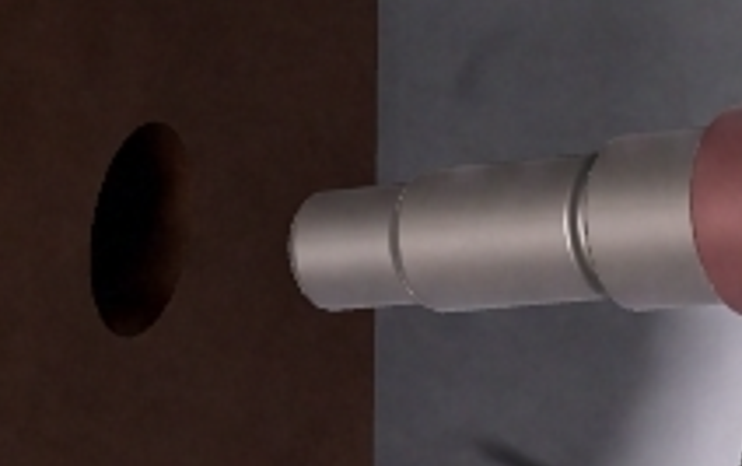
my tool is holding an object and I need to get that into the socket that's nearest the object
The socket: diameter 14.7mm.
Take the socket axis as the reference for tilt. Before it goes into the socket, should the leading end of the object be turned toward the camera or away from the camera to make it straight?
toward
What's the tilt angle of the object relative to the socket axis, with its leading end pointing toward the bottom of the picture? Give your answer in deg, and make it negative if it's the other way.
12.1
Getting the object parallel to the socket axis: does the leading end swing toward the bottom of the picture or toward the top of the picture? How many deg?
up, 12.1 degrees
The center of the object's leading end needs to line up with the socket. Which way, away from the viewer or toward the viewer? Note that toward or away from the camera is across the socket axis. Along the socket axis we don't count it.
away
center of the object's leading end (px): (316, 251)
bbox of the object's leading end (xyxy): [281, 192, 350, 311]
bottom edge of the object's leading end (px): (316, 311)
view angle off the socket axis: 63.3 degrees
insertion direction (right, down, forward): [-0.88, -0.17, 0.44]
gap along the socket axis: 14 mm
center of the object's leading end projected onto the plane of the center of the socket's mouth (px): (125, 219)
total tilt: 15.9 degrees
